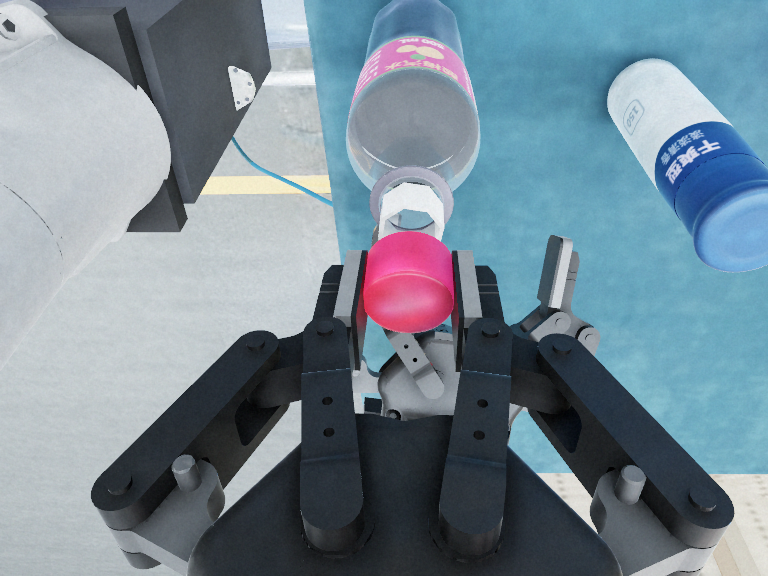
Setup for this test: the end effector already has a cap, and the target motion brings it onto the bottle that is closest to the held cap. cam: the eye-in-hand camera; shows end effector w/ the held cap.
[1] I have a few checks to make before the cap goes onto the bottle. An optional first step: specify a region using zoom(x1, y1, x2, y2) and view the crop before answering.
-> zoom(310, 150, 490, 330)
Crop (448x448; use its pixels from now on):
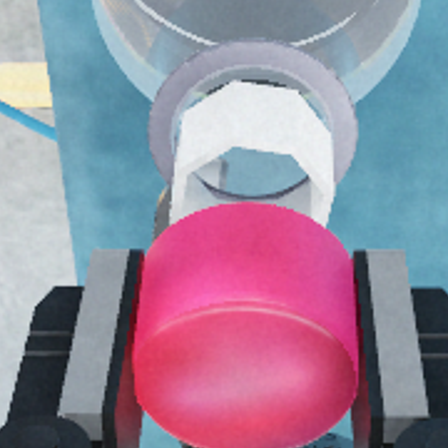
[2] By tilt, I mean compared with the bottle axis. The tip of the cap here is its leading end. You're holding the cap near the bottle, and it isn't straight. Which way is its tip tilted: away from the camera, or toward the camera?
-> toward
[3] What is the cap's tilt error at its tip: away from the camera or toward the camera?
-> The tip is off by 4.8° toward the camera.
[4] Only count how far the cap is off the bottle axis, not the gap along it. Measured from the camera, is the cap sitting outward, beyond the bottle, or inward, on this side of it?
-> Outward
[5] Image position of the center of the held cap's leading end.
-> x=248, y=286
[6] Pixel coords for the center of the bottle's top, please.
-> x=250, y=208
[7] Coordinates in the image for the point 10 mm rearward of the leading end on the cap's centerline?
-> x=246, y=336
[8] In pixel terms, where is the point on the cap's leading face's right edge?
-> x=356, y=289
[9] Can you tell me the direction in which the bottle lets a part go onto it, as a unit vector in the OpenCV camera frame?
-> [0.05, -0.64, 0.77]
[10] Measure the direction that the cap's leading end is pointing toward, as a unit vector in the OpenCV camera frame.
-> [0.06, -0.70, 0.71]
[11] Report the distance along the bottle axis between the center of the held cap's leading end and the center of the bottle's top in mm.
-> 15.9 mm
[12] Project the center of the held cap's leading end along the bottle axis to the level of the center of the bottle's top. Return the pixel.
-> x=249, y=220
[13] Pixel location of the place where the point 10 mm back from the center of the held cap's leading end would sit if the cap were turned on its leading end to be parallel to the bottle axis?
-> x=247, y=332
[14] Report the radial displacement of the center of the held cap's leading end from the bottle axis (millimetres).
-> 2.3 mm
